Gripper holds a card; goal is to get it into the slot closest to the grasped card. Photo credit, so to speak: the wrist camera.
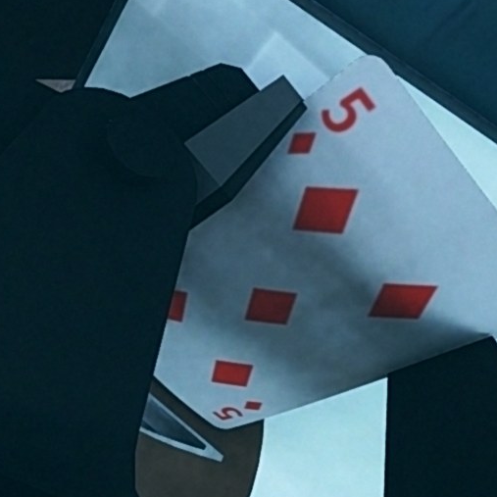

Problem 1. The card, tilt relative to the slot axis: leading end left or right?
Left

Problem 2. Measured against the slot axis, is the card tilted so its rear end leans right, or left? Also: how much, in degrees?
Right, 16°

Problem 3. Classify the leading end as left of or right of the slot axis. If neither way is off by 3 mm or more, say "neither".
Right
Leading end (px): (148, 361)
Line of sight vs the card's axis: 37°

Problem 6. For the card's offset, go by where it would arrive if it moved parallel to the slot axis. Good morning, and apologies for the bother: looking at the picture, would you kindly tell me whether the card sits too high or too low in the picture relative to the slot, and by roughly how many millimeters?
Too high, by 4.5 mm

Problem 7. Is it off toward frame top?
Yes
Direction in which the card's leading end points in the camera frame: [-0.71, 0.53, 0.47]
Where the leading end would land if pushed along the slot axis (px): (137, 371)

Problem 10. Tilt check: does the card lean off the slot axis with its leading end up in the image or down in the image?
Down
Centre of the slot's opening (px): (110, 386)
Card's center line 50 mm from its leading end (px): (296, 286)
